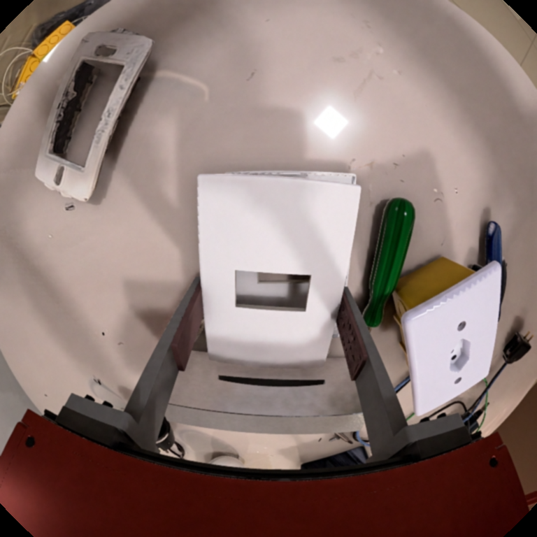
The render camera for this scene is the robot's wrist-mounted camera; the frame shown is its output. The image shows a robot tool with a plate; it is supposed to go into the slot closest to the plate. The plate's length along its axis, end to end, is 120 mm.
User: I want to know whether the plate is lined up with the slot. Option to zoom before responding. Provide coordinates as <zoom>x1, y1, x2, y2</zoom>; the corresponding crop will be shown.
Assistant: <zoom>110, 160, 430, 480</zoom>
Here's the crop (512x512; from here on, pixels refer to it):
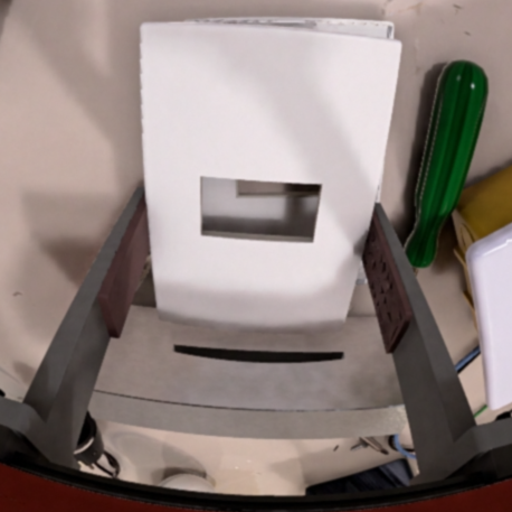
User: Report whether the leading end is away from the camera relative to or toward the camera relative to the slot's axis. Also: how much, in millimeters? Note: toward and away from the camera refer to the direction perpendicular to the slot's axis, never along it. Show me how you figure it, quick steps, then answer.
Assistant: Leading end at (250, 328), slot at (258, 356)
Gap along the axis ≈ 20.5 mm
Pushed straight in, it lands at (248, 359)
Its miss has a component of 3.3 px toward the camera
Scale that way ≈ 1.57 px/mm
Offset = 3.3 / 1.57 = 2.1 mm
Final answer: toward, 2.1 mm
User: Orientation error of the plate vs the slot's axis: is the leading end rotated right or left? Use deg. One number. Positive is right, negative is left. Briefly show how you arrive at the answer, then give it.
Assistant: Leading end at (250, 328)
50 mm back along its center line: (257, 231)
If it were straight, that would be at (254, 228)
The difference has a component of 3.0 px right
At about 2.8 px/mm, that's 3.0 / 2.8 = 1.1 mm
Its back end leans asin(1.1 / 50) = 1° that way, so its leading end points left
Final answer: -1
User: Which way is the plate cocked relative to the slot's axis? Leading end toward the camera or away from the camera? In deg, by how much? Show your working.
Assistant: If it were straight, the plate would be seen about 46° from end-on
It's seen about 43° from end-on
Its back end leans 46 - 43 = 3° toward the camera, so its leading end points away from the camera
Final answer: away, 3°
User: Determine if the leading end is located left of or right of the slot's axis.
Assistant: left
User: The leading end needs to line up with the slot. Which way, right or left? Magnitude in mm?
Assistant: right, 4.6 mm
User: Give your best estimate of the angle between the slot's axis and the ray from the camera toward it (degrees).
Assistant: 42°
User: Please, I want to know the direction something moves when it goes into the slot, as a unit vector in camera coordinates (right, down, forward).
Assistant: [-0.04, 0.93, 0.37]
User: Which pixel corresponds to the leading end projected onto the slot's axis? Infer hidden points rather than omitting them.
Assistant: (261, 325)
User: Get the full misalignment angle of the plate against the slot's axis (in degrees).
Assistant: 3°
